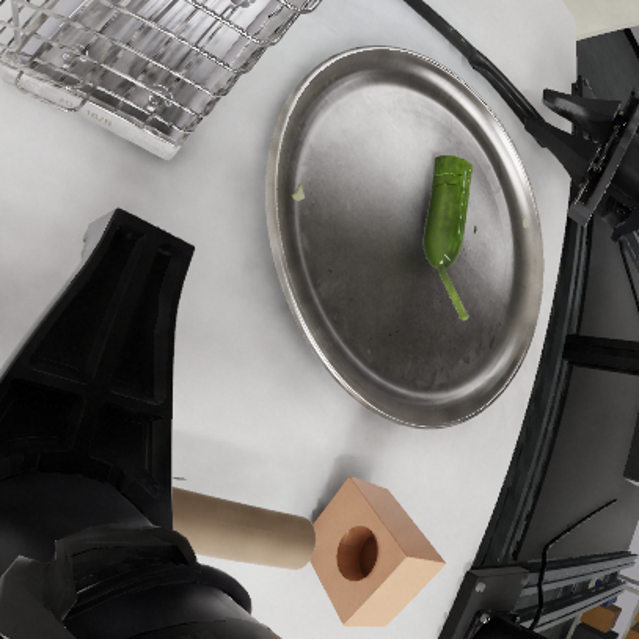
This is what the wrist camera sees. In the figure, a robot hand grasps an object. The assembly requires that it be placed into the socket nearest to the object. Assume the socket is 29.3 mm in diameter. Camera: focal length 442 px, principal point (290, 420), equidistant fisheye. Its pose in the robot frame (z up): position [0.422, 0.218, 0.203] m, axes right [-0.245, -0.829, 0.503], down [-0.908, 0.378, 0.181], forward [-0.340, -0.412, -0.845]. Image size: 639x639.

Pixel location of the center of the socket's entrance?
(356, 553)

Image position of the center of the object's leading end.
(302, 544)

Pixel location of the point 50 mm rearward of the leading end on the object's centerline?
(204, 525)

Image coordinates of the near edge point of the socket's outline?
(377, 557)

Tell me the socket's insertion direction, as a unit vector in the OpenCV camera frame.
[0.78, 0.32, 0.53]

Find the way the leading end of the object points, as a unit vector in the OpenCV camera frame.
[0.84, 0.28, 0.47]

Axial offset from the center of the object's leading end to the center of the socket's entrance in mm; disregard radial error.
33.3 mm

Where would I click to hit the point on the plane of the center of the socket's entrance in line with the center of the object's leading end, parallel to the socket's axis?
(351, 553)

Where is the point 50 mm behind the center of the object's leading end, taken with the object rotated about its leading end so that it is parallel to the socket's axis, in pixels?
(209, 523)

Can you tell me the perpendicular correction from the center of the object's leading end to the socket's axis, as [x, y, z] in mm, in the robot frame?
[1.1, -1.0, 3.2]

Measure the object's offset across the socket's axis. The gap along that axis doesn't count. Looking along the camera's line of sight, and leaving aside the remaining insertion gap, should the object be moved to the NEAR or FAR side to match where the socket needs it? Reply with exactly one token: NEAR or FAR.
NEAR

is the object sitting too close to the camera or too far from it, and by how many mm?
too far from the camera, 3.5 mm

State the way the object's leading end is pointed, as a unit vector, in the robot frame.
[-0.62, -0.78, 0.08]

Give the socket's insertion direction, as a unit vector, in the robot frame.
[-0.66, -0.75, 0.00]

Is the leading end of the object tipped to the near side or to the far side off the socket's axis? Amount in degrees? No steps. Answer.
Near side, 5°

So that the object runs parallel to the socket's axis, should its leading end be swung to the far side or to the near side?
Far side

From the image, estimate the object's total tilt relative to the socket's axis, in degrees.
6°
